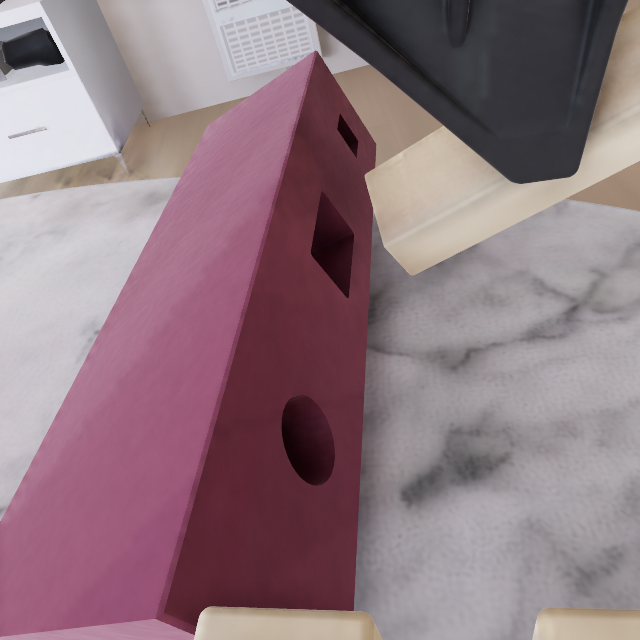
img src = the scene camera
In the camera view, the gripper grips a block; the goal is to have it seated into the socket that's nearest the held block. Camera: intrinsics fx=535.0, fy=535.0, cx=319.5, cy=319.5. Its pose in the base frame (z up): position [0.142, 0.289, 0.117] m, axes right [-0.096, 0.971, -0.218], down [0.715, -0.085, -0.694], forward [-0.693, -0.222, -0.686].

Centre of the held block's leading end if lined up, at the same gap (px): (382, 219)

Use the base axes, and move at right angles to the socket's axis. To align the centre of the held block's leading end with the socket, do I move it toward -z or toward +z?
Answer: +z

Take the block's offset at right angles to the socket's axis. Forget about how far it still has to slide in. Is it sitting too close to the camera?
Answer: No

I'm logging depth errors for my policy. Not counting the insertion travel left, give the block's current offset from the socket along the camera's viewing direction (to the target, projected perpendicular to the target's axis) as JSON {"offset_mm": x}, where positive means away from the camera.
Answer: {"offset_mm": 1}

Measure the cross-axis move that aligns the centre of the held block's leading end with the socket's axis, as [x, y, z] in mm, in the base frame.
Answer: [0.0, -0.7, 1.8]

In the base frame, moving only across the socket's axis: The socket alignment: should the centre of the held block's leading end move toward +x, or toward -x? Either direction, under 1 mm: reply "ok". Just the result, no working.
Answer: ok

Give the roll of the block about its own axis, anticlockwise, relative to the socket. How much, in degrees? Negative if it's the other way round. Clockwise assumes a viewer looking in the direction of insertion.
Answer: 15
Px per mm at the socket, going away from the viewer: 1.5

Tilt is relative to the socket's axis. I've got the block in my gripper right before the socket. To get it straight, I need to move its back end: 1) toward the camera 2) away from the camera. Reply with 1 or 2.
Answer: 1

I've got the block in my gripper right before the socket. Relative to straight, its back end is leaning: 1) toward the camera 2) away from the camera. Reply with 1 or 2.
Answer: 2

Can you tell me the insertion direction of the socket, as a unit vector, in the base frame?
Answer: [0.00, -0.93, -0.37]

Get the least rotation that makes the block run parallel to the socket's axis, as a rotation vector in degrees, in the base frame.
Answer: [-1, 2, -5]
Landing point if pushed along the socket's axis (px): (338, 248)
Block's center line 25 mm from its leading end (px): (484, 170)
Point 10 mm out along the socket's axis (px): (369, 226)

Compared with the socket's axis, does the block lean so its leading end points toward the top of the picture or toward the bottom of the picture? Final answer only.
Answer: Down
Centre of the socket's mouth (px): (334, 242)

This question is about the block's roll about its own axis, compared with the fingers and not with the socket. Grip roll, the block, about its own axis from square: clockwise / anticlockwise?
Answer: Anticlockwise
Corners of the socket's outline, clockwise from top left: (321, 189), (354, 233), (348, 299), (310, 254)
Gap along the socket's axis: 14 mm
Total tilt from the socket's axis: 6 deg
